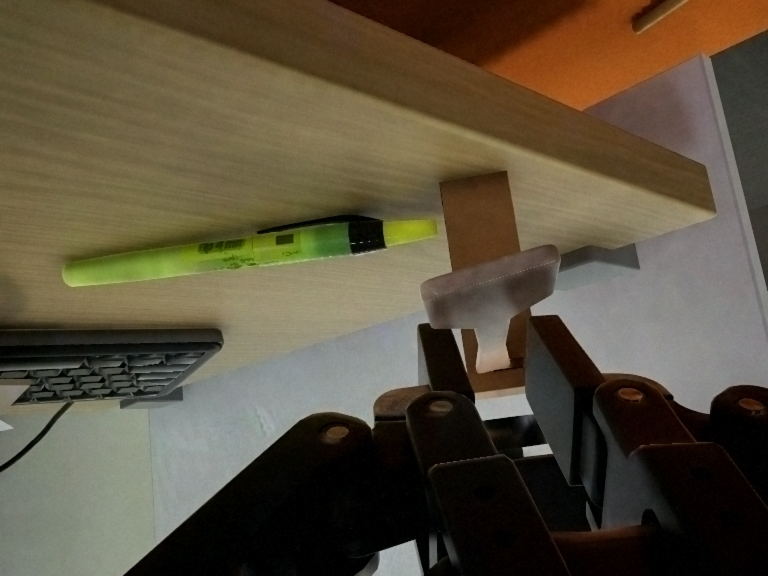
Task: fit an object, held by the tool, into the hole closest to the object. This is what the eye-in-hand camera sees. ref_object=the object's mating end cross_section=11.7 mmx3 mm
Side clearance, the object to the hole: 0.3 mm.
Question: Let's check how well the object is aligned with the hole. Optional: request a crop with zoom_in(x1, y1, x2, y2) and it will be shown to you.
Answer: zoom_in(410, 310, 530, 430)
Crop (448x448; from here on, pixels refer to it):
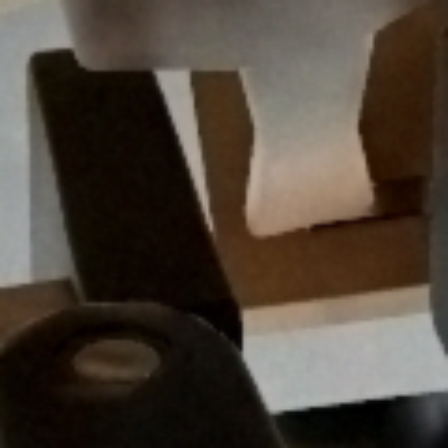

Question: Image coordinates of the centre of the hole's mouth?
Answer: [365, 202]

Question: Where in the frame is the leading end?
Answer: [309, 208]

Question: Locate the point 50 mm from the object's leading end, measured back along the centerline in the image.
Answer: [306, 143]

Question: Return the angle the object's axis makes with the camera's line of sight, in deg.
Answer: 6°

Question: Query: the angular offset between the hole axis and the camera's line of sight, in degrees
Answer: 6°

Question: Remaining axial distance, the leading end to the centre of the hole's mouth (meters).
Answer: Unclear when looking along the axis: probably 0.0000 to 0.0110 m. A look from the side would help.

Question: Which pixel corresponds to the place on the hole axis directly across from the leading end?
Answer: [365, 199]

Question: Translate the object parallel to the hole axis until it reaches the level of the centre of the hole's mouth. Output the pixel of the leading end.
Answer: [310, 211]

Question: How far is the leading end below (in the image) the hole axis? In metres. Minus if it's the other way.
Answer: 0.0007

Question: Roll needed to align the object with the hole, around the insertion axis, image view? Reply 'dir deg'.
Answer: cw 8

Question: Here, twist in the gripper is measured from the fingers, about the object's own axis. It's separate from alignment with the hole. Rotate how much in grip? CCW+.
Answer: -11°

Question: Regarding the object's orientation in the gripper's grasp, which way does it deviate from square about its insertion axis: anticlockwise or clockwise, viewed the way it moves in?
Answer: Anticlockwise

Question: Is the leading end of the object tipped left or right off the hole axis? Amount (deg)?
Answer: Left, 1°

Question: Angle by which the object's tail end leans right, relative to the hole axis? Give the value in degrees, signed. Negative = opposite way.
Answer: 1
